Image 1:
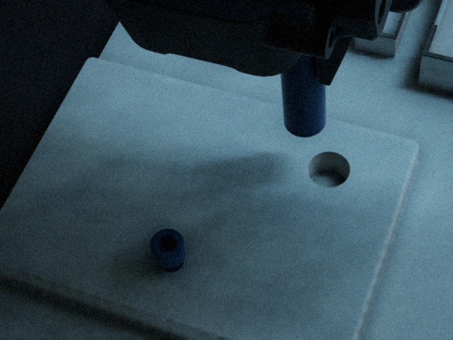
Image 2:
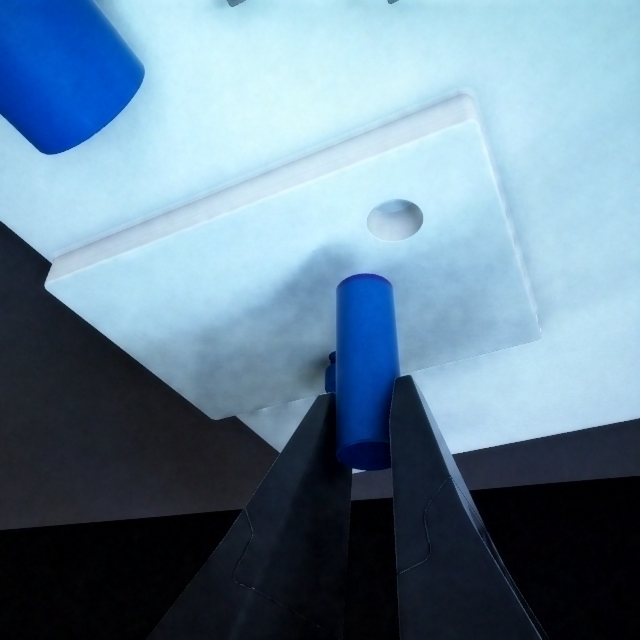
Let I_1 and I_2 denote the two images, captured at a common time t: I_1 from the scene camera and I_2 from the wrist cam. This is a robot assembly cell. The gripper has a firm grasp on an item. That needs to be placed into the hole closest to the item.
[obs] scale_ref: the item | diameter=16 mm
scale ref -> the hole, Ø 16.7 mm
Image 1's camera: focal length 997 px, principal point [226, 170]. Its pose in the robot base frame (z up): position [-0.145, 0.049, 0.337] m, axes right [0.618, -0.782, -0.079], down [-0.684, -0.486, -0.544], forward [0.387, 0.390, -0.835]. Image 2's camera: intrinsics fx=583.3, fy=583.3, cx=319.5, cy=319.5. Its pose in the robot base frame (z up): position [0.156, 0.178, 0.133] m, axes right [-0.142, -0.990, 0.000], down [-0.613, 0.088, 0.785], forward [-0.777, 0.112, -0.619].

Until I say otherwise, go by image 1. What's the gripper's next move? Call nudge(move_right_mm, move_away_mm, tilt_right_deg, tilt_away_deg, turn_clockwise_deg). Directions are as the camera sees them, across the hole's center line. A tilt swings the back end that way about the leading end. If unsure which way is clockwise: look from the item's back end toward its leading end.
nudge(9.1, -5.3, 1, -1, 0)
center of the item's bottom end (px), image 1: [305, 120]
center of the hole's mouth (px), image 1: [328, 169]
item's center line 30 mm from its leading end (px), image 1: [302, 71]
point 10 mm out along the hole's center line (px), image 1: [328, 155]
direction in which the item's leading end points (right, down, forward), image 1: [0.09, 0.55, 0.83]
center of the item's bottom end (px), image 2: [364, 291]
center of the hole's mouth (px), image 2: [394, 221]
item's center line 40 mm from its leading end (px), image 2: [370, 420]
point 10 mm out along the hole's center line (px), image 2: [397, 245]
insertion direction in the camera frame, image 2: [0.00, -0.79, 0.62]
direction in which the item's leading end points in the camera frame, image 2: [0.01, -0.79, 0.62]
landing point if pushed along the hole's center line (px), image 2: [360, 227]
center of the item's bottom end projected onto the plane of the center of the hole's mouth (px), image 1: [305, 158]
